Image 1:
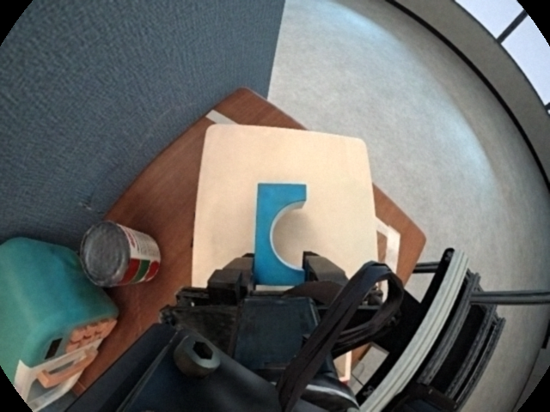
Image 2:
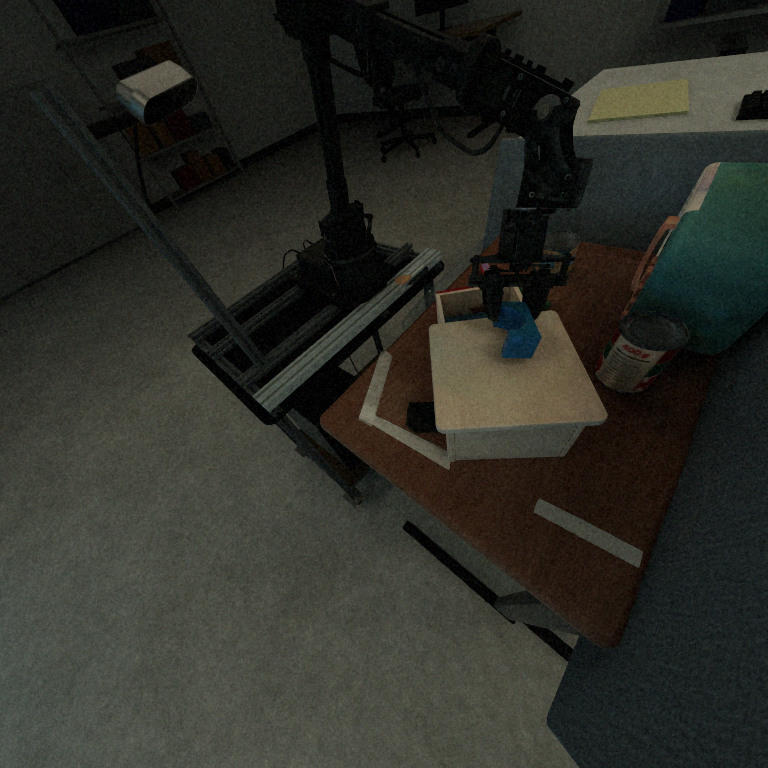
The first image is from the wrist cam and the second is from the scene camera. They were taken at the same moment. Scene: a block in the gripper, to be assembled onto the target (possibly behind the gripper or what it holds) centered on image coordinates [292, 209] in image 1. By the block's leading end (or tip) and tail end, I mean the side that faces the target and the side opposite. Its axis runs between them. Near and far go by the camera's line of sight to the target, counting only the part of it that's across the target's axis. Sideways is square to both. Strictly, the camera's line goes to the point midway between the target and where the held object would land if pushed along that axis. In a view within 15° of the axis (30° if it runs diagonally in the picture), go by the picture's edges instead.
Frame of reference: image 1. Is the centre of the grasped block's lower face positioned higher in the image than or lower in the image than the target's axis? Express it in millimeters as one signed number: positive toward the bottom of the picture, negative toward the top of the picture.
22.4
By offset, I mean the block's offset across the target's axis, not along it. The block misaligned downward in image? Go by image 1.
Yes
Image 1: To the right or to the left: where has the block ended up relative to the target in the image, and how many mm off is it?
To the left, 11.4 mm
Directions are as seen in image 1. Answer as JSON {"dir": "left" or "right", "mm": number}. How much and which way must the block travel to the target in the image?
{"dir": "right", "mm": 11.4}
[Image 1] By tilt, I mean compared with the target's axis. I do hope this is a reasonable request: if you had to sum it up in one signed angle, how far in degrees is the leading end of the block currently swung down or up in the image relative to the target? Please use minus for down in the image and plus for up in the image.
+4°
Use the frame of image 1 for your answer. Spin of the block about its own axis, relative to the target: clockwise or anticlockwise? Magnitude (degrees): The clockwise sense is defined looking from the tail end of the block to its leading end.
clockwise, 1 degree
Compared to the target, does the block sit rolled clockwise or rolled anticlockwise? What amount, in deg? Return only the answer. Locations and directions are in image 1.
clockwise, 1 degree
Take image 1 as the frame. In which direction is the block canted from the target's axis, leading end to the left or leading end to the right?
right
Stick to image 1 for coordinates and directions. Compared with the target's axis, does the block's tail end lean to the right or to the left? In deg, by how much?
left, 10 degrees
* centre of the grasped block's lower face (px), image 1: (281, 236)
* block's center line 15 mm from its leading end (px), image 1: (280, 235)
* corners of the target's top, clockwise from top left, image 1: (207, 122), (365, 139), (378, 300), (189, 305)
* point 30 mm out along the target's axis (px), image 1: (302, 198)
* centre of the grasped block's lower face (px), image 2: (510, 339)
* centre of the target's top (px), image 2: (502, 363)
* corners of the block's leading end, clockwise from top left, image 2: (491, 322), (517, 322), (531, 358), (502, 358)
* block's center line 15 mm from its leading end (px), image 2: (514, 328)
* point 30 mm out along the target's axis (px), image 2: (506, 343)
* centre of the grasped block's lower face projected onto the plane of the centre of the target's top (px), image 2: (509, 346)
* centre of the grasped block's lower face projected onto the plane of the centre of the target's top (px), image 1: (278, 238)
